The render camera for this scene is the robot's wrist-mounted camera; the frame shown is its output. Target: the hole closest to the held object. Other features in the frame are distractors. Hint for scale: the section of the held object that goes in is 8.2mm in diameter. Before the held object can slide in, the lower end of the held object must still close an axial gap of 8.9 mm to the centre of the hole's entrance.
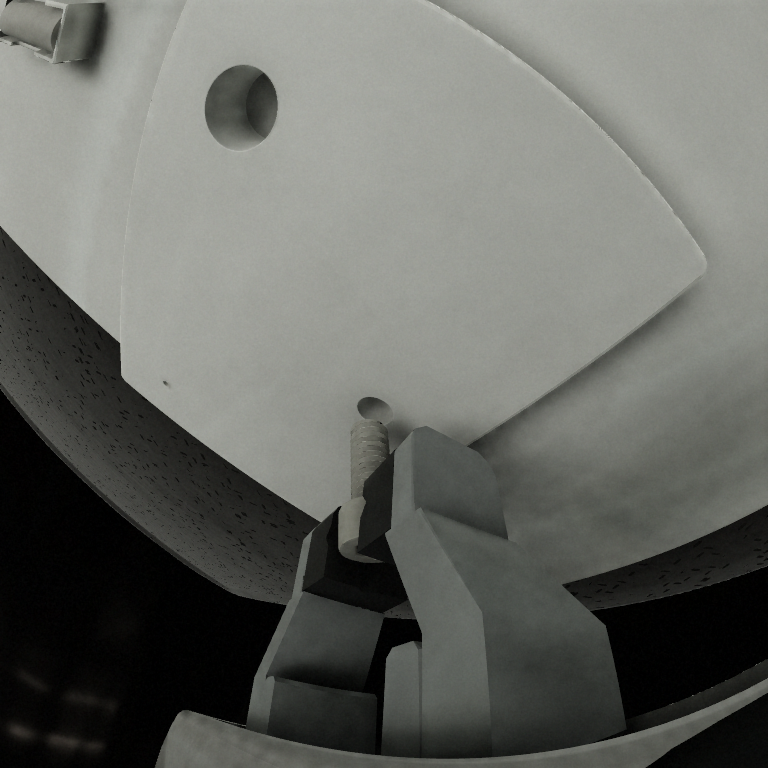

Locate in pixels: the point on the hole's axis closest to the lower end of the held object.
(362, 438)

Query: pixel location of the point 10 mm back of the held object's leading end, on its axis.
(370, 467)

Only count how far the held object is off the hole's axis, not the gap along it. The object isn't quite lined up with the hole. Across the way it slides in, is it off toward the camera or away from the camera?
toward

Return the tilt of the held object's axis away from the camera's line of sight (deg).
48.3

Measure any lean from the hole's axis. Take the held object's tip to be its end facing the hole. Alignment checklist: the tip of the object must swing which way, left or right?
right

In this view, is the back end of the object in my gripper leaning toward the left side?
No

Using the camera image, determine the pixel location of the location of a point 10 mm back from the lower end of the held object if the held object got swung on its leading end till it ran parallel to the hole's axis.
(352, 466)

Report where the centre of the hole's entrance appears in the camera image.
(374, 411)

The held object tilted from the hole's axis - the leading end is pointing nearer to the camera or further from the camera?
further

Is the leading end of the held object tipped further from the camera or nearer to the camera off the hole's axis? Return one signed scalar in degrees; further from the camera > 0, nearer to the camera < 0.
7.3

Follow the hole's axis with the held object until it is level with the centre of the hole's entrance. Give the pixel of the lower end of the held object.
(381, 404)

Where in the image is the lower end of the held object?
(369, 431)

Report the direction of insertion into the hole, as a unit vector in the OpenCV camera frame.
[0.31, -0.63, 0.71]

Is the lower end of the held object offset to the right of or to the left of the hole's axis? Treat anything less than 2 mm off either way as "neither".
neither
